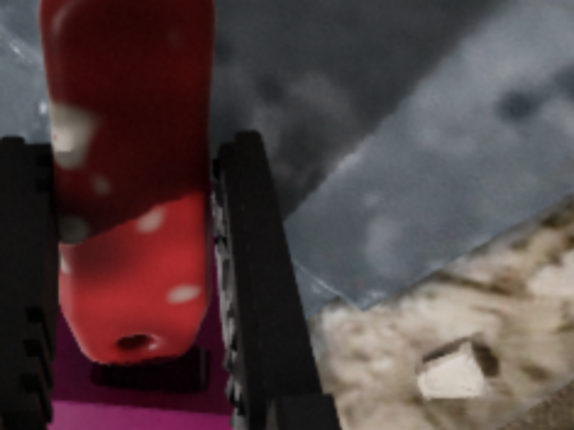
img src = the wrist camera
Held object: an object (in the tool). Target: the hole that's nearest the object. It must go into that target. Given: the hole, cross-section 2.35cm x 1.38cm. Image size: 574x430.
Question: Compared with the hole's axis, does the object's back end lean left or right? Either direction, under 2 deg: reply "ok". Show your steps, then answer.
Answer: Leading end at (136, 337)
50 mm back along its center line: (132, 207)
If it were straight, that would be at (128, 109)
The difference has a component of 2.2 px right
At about 6.16 px/mm, that's 2.2 / 6.16 = 0.4 mm
Its back end leans asin(0.4 / 50) = 0° that way
Final answer: ok
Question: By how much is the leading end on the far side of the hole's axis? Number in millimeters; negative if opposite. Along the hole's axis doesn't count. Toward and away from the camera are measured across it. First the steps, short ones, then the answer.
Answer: Leading end at (136, 337), hole at (151, 365)
Gap along the axis ≈ 4.6 mm
Pushed straight in, it lands at (137, 354)
Its miss has a component of 11.3 px farther from the camera
Scale that way ≈ 3.39 px/mm
Offset = 11.3 / 3.39 = 3.3 mm
Final answer: 3.3
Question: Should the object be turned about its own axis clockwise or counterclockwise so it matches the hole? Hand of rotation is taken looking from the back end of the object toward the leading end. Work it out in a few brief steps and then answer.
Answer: Across its leading end, its midline runs from (103, 338) to (169, 335)
Matched to the hole, that would run from (103, 332) to (169, 341)
So it's rolled about 11° counterclockwise
Final answer: clockwise
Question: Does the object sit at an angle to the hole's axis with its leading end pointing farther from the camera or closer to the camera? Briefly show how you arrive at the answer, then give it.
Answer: If it were straight, the object would be seen about 50° from end-on
It's seen about 22° from end-on
Its back end leans 50 - 22 = 28° closer to the camera, so its leading end points farther from the camera
Final answer: farther
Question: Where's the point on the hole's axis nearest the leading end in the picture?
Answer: (151, 347)
